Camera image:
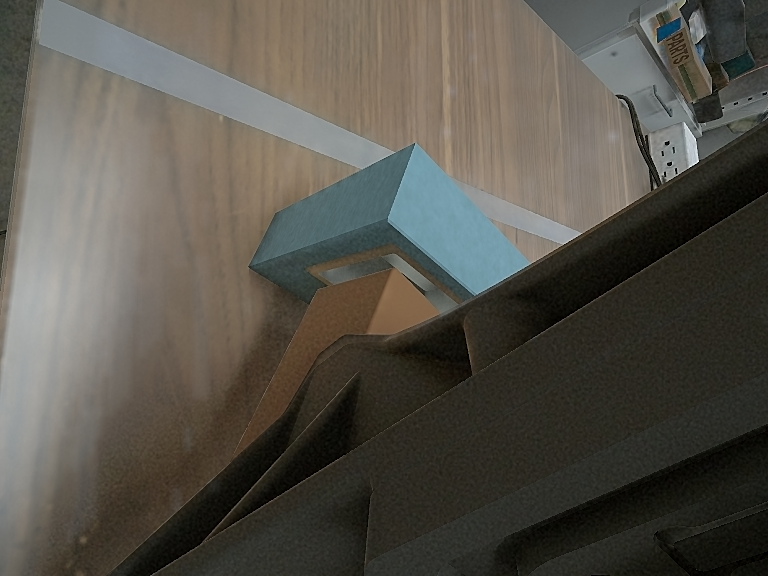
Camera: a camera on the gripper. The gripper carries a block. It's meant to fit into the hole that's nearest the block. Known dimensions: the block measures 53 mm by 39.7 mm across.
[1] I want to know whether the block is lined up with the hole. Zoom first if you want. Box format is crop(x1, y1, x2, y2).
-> crop(250, 100, 550, 400)
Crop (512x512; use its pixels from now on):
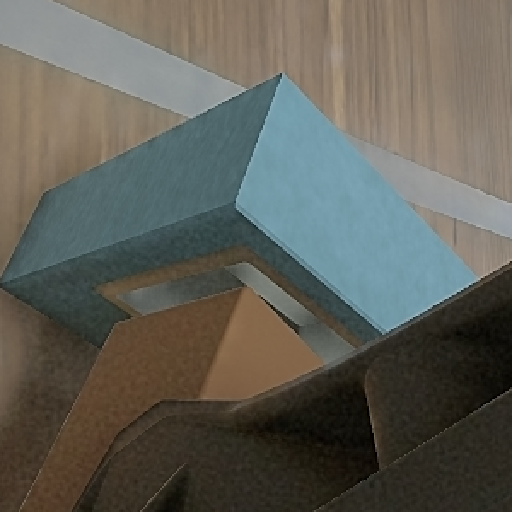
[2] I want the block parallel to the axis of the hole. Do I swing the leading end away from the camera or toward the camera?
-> Toward
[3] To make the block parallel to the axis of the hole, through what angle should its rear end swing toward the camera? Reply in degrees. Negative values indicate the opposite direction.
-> -8
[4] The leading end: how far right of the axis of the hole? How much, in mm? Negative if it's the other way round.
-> 0.3
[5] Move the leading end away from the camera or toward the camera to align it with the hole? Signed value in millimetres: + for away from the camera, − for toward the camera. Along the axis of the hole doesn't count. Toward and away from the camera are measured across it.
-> 5.7
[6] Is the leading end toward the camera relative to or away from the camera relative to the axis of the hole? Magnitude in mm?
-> Toward, 5.7 mm
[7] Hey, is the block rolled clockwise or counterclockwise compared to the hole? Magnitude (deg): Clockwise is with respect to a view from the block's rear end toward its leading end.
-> Clockwise, 2°
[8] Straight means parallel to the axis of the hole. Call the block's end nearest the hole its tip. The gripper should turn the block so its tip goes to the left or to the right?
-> So the tip goes to the left.
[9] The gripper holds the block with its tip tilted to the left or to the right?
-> The tip is tilted to the right.
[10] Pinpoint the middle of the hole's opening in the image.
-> [264, 346]
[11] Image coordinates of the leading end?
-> [256, 377]
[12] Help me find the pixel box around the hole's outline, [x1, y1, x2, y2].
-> [113, 261, 416, 404]
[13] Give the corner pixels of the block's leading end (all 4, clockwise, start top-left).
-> [115, 320], [248, 281], [397, 434], [261, 445]
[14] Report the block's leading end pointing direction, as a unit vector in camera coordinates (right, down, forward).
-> [0.32, -0.78, 0.54]
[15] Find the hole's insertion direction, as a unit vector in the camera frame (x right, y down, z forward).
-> [0.30, -0.86, 0.41]
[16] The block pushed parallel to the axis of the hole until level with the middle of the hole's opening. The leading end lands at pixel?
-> [268, 337]
